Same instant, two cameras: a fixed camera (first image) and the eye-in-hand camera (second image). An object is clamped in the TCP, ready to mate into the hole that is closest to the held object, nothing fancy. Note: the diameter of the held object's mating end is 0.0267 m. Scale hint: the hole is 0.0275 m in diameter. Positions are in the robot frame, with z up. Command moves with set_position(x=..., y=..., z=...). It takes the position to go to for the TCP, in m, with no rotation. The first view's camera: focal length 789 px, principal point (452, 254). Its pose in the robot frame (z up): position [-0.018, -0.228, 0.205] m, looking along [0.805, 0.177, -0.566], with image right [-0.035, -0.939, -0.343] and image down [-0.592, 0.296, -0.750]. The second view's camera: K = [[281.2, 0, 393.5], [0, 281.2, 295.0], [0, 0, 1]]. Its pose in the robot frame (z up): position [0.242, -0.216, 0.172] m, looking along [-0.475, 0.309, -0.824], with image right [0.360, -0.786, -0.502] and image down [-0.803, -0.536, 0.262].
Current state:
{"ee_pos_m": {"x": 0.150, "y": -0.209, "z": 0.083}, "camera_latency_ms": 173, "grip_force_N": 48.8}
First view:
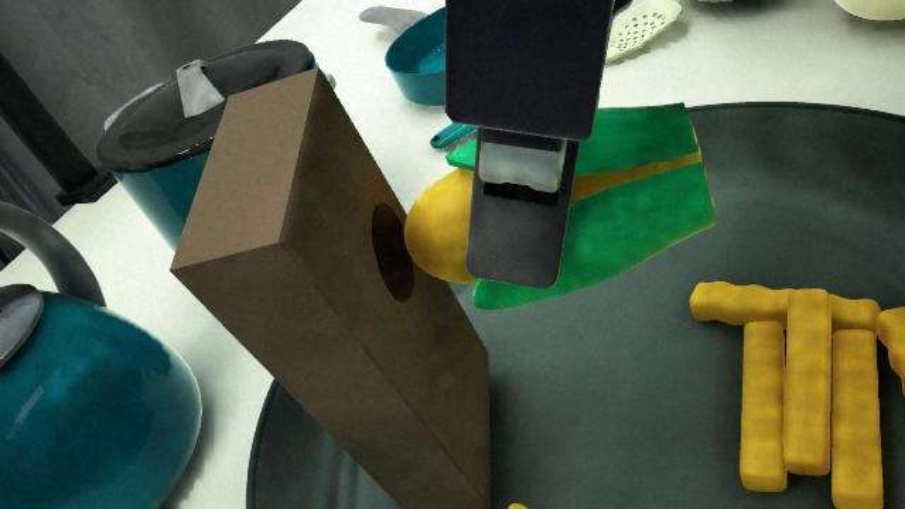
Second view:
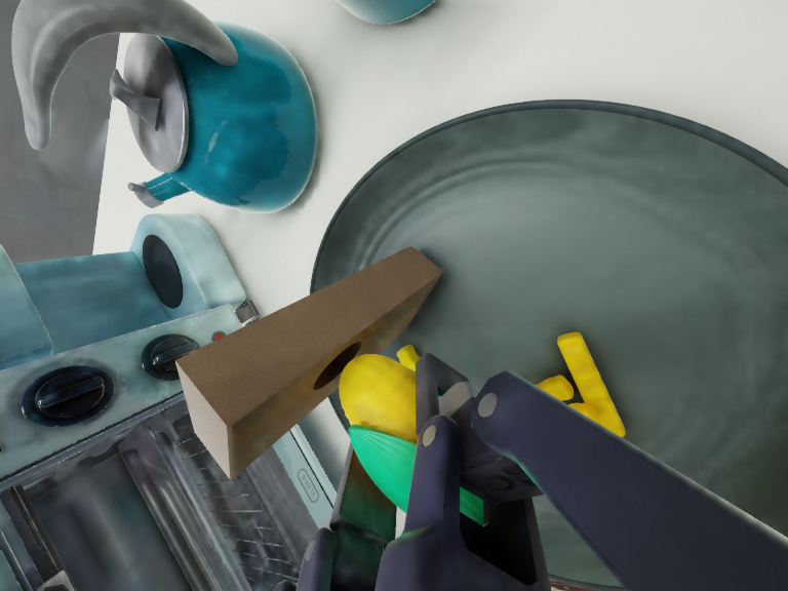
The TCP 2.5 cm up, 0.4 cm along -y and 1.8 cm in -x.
set_position(x=0.132, y=-0.213, z=0.108)
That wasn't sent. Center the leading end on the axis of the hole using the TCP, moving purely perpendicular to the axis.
set_position(x=0.146, y=-0.209, z=0.084)
